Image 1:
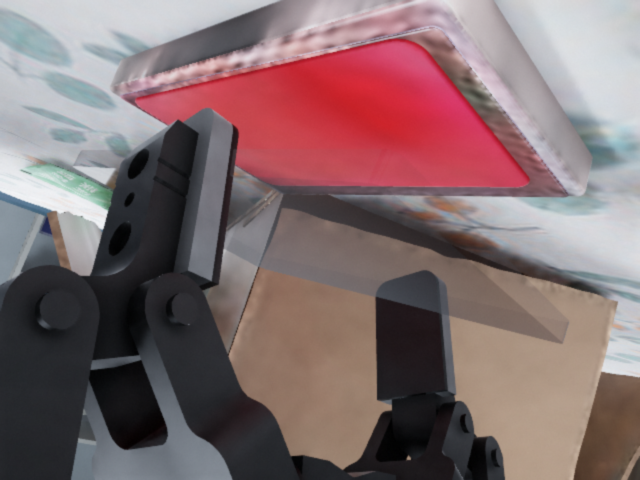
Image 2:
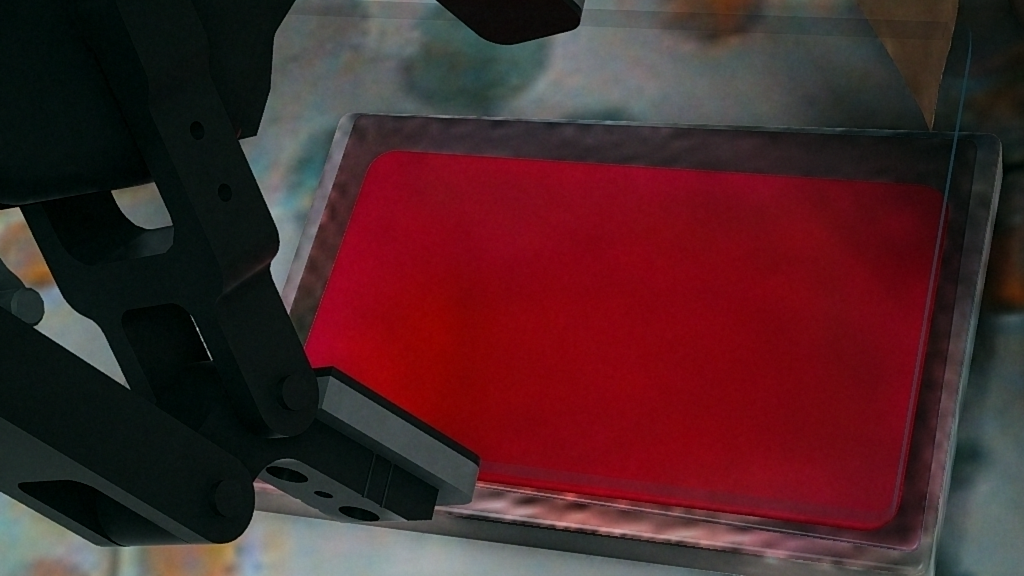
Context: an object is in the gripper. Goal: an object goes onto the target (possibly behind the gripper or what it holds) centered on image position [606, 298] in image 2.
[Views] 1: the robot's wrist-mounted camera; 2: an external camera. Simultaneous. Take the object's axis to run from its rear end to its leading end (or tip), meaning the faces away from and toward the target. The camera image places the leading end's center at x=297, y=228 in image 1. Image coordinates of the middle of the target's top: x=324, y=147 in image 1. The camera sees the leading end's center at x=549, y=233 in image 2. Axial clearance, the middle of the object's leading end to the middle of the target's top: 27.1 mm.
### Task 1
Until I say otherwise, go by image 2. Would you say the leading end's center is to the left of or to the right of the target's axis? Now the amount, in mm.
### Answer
left, 5 mm
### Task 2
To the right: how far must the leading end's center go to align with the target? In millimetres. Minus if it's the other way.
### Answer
5
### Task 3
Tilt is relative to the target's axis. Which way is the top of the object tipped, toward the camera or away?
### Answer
toward
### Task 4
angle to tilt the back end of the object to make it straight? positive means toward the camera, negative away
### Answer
-5°
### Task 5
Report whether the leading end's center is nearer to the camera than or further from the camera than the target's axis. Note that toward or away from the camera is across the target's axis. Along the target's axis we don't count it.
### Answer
nearer
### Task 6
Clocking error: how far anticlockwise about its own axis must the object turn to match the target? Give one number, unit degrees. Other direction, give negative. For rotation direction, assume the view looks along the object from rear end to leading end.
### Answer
-1
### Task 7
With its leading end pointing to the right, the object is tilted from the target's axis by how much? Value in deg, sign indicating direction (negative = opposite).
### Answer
0
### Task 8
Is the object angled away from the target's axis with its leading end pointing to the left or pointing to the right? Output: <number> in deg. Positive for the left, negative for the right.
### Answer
0
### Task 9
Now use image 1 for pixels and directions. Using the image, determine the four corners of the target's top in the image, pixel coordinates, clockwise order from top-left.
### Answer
x=116, y=99, x=432, y=25, x=575, y=205, x=281, y=195
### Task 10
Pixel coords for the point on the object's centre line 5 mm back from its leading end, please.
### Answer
x=290, y=244
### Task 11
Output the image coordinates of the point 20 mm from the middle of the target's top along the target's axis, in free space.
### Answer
x=304, y=209
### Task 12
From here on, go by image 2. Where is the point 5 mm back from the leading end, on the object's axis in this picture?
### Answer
x=543, y=219
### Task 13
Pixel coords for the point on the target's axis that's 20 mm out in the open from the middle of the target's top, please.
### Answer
x=583, y=240
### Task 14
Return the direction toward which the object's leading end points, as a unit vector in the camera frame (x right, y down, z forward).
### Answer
[0.21, 0.43, 0.88]
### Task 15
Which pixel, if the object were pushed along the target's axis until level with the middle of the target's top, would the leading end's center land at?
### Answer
x=582, y=313
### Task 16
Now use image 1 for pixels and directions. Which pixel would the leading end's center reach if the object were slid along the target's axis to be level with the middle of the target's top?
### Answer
x=325, y=141
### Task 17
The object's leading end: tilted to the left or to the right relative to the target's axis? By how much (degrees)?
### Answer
right, 5°
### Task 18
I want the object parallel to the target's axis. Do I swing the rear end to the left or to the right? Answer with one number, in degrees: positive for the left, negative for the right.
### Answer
-5
